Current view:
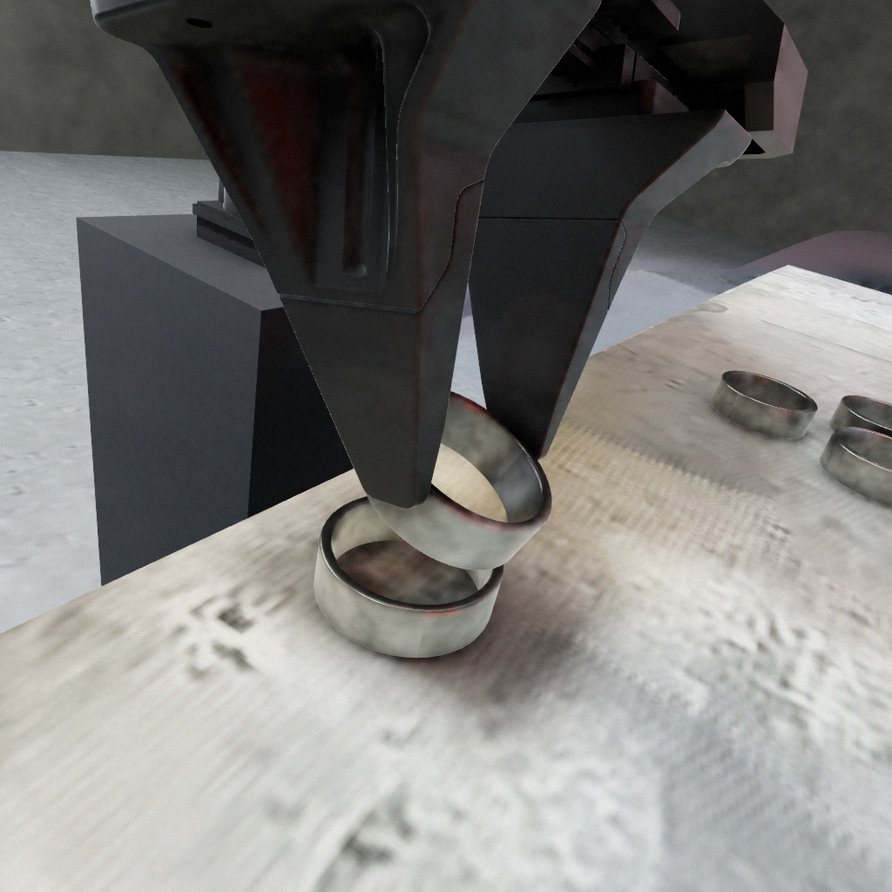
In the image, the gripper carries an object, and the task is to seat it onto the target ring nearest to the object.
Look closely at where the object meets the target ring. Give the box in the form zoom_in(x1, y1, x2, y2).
zoom_in(330, 330, 690, 690)
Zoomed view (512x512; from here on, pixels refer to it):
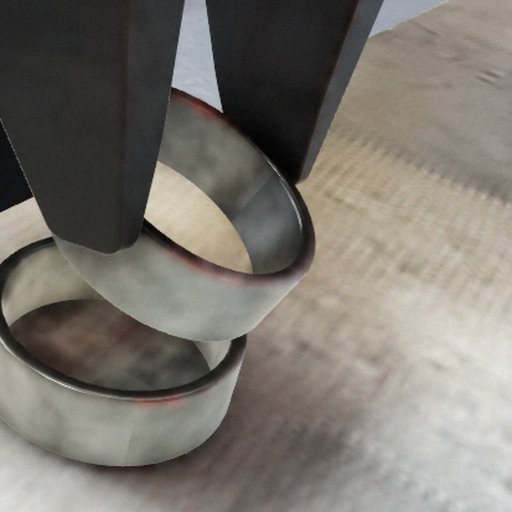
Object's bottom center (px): (156, 231)
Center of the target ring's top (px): (119, 306)
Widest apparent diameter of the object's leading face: 272 px
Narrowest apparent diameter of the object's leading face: 154 px
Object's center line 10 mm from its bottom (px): (195, 183)
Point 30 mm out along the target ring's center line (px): (160, 122)
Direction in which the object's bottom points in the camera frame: [-0.52, 0.68, 0.51]
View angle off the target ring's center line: 53°
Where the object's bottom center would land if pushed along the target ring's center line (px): (141, 295)
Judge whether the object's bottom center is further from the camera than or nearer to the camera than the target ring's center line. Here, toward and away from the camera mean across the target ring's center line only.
Further
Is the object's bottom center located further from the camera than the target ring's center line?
Yes
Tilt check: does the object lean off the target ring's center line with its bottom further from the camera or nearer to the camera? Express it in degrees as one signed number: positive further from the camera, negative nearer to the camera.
5
